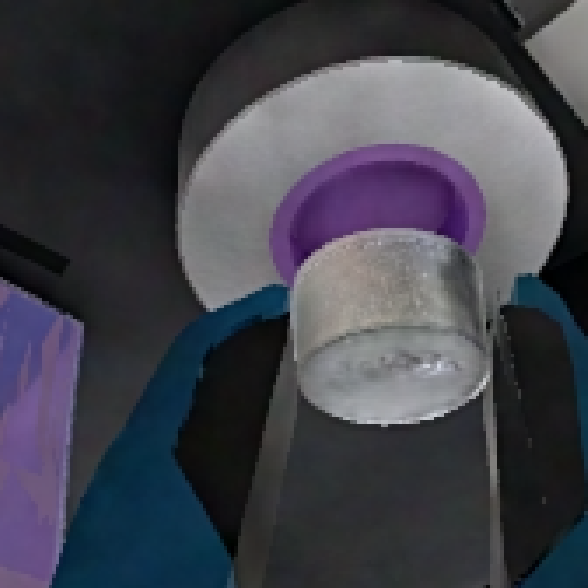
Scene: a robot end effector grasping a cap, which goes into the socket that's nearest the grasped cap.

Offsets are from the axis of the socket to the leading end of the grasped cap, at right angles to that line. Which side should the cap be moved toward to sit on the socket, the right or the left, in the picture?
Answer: right
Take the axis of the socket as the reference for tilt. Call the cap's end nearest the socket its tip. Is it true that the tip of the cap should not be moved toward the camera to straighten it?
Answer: Yes
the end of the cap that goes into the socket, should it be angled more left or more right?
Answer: left
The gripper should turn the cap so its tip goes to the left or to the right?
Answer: So the tip goes to the left.
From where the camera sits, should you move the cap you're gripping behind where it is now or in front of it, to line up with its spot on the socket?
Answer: Behind
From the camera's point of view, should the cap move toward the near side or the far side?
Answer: Toward the far side.
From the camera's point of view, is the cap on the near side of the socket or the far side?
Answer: The near side.
